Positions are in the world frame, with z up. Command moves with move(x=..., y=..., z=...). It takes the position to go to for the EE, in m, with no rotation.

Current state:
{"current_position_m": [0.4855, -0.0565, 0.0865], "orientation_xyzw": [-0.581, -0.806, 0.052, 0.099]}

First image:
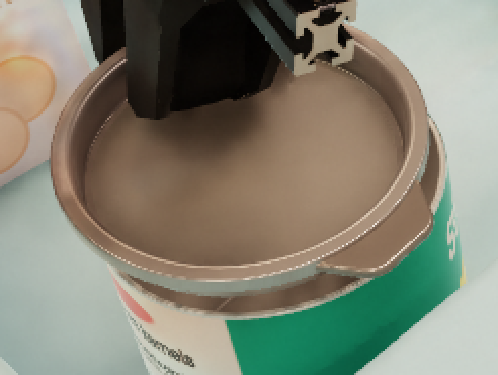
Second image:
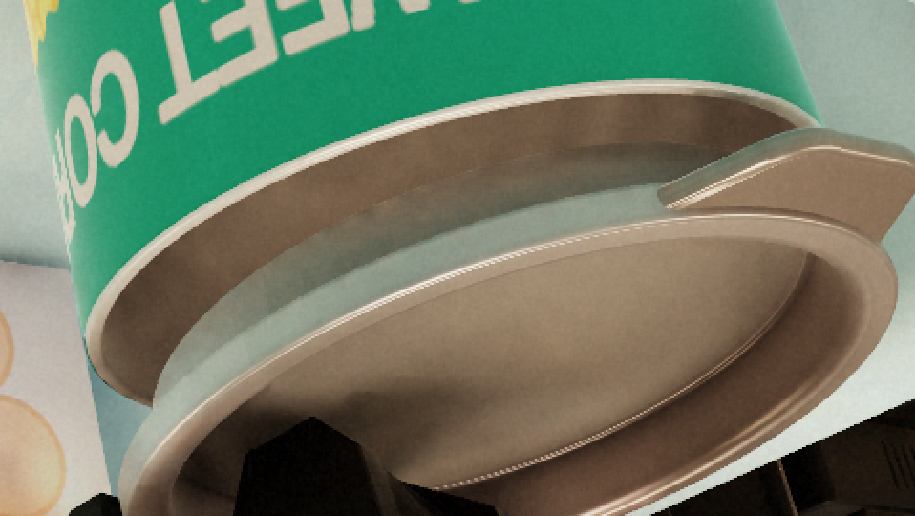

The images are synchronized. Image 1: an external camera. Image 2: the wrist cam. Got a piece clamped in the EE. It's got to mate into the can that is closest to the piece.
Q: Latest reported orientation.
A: [-0.581, -0.806, 0.052, 0.099]
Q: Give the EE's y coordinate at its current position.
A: -0.0565 m
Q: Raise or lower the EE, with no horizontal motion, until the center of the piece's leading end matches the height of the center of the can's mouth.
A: move(x=0.4855, y=-0.0565, z=0.0828)
